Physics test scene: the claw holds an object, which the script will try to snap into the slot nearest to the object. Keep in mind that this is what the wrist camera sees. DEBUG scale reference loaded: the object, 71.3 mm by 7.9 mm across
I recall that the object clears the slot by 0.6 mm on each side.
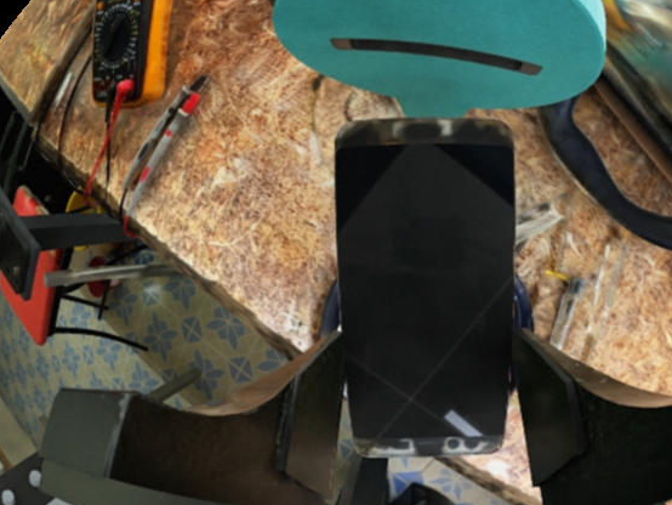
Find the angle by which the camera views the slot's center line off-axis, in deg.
60°
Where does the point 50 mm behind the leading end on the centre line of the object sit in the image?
[426, 238]
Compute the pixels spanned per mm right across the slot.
2.4
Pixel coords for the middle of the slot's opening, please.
[435, 50]
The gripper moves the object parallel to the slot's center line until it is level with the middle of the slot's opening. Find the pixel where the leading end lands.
[436, 52]
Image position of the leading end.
[424, 118]
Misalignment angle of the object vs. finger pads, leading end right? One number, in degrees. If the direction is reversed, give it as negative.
0
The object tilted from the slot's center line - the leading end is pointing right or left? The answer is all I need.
left
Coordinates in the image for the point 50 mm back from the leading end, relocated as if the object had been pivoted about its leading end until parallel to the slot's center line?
[405, 237]
